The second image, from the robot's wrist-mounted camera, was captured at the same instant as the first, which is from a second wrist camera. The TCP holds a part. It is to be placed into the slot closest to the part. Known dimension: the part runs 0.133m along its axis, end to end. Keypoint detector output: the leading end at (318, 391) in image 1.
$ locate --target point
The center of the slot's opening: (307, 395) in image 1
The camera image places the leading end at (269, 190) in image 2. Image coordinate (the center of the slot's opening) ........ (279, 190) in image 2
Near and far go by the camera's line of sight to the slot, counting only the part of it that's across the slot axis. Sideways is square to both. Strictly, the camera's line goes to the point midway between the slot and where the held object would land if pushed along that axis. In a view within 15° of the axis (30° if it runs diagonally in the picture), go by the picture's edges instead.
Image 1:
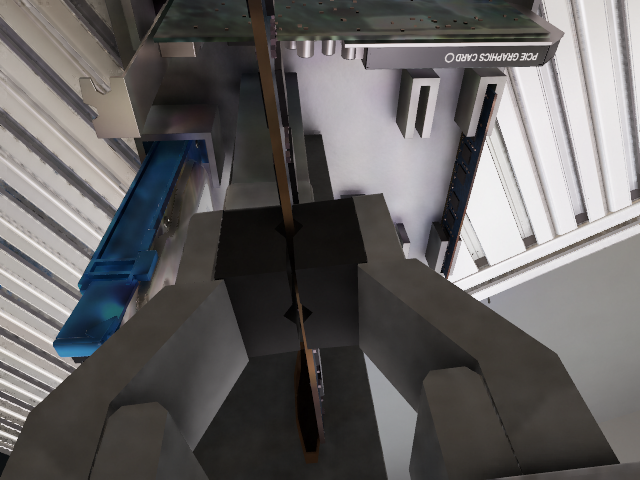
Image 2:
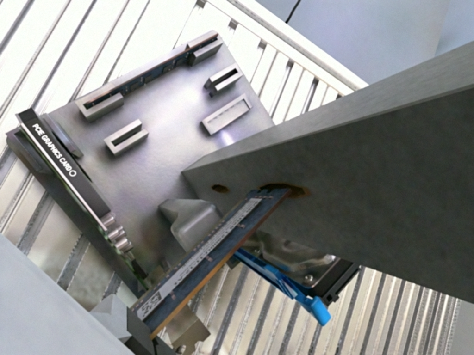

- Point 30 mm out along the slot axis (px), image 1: (307, 331)
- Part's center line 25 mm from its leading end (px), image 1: (311, 340)
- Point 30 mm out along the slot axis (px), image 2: (221, 238)
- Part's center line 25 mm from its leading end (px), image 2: (224, 235)
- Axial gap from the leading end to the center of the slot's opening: 4 mm
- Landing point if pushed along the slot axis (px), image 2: (277, 184)
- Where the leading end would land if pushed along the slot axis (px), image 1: (318, 399)

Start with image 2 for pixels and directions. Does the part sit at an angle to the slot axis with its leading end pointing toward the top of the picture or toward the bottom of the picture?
Up

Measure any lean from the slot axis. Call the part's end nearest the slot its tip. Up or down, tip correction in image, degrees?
Down 5.4°

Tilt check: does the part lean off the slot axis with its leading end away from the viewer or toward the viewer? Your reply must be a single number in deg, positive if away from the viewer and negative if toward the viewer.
+0.6

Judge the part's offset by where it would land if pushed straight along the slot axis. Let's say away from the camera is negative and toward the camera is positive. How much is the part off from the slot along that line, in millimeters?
+2 mm

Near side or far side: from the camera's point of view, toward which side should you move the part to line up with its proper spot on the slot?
Far side

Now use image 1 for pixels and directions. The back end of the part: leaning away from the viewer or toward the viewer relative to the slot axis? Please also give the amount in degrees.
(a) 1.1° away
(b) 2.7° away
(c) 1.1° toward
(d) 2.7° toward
d
